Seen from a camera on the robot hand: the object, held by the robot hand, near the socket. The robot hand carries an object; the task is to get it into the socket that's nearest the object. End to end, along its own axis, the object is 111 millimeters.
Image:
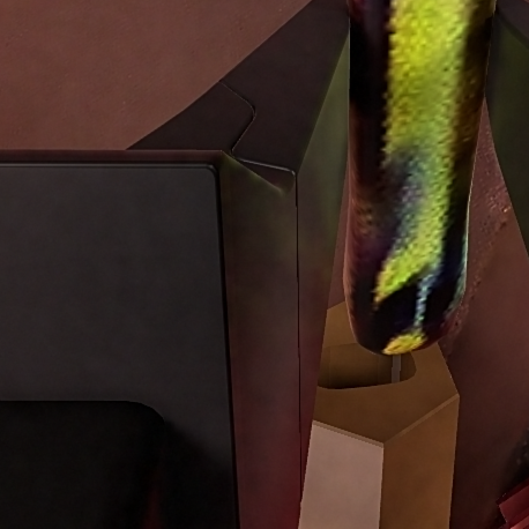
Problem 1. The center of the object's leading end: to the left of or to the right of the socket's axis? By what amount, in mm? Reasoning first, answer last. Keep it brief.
Leading end at (400, 341), socket at (361, 364)
Gap along the axis ≈ 16.8 mm
Pushed straight in, it lands at (394, 424)
Its miss has a component of 36.7 px right
Scale that way ≈ 5.46 px/mm
Offset = 36.7 / 5.46 = 6.7 mm
Answer: Right, 6.7 mm

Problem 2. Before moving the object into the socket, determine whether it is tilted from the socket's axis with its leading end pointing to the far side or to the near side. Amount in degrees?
Far side, 18°

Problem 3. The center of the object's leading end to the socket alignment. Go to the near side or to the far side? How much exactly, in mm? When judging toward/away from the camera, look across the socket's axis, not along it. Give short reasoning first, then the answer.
Leading end at (400, 341), socket at (361, 364)
Gap along the axis ≈ 16.8 mm
Pushed straight in, it lands at (394, 424)
Its miss has a component of 56.8 px to the near side
Scale that way ≈ 4.09 px/mm
Offset = 56.8 / 4.09 = 13.9 mm
Answer: Far side, 13.9 mm

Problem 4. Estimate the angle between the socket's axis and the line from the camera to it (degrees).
50°

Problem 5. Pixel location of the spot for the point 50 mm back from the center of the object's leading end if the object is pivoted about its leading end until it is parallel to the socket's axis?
(417, 65)

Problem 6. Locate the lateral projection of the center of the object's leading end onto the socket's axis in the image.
(365, 286)

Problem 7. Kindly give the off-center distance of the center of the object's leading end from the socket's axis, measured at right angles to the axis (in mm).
15.4 mm
